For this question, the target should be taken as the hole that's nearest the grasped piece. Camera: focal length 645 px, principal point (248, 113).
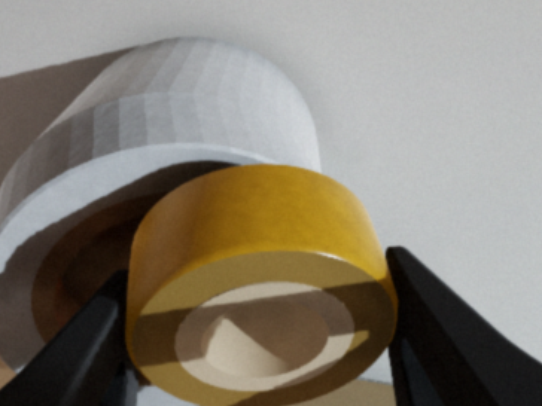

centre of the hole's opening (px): (172, 298)
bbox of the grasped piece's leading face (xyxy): [131, 158, 372, 324]
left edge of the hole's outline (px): (57, 322)
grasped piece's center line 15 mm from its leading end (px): (262, 321)
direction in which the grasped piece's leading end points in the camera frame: [-0.09, -0.59, 0.80]
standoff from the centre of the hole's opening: 5.1 mm
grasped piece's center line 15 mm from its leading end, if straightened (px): (271, 315)

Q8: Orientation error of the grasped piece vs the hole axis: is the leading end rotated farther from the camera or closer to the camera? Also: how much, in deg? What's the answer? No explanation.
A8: closer, 5°

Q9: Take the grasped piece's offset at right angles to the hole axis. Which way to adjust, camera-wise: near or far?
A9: Far.

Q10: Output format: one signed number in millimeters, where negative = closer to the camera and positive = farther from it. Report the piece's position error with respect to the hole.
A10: -13.2
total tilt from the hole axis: 7°
